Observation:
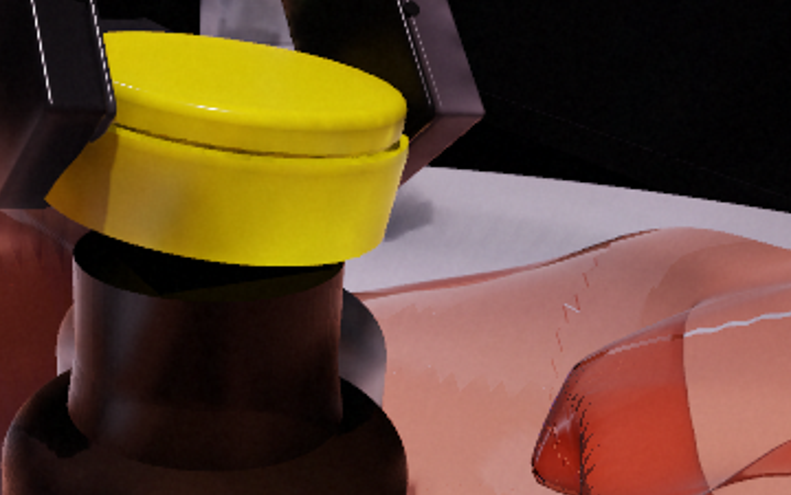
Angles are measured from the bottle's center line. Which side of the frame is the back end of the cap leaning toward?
Right
